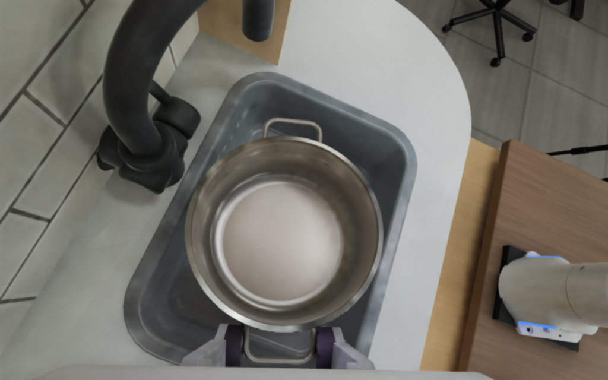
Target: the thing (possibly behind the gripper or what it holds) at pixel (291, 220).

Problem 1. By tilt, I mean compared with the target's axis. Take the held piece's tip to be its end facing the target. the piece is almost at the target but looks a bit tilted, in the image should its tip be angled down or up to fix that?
its tip should be angled up.
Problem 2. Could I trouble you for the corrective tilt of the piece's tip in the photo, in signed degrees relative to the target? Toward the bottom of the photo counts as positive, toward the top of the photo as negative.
-3°
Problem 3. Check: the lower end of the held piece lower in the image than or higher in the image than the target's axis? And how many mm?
Lower, 15.5 mm
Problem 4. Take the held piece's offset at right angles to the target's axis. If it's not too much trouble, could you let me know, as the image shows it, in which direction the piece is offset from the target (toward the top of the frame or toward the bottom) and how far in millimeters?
Toward the bottom of the frame, 15.5 mm
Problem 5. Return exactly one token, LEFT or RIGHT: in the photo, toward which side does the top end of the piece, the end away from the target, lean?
LEFT
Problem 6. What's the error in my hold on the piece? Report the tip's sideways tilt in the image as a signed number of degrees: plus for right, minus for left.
4°
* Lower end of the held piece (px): (282, 239)
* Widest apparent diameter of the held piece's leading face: 134 px
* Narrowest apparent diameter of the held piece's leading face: 133 px
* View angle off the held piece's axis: 10°
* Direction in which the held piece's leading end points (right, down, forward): [-0.12, 0.31, 0.94]
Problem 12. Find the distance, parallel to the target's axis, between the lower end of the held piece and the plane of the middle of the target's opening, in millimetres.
Hard to tell when looking along the axis: roughly 0 to 17 mm. A side view would settle it.
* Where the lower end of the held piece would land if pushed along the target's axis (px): (281, 239)
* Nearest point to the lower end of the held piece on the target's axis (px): (292, 219)
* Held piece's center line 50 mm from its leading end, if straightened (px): (293, 230)
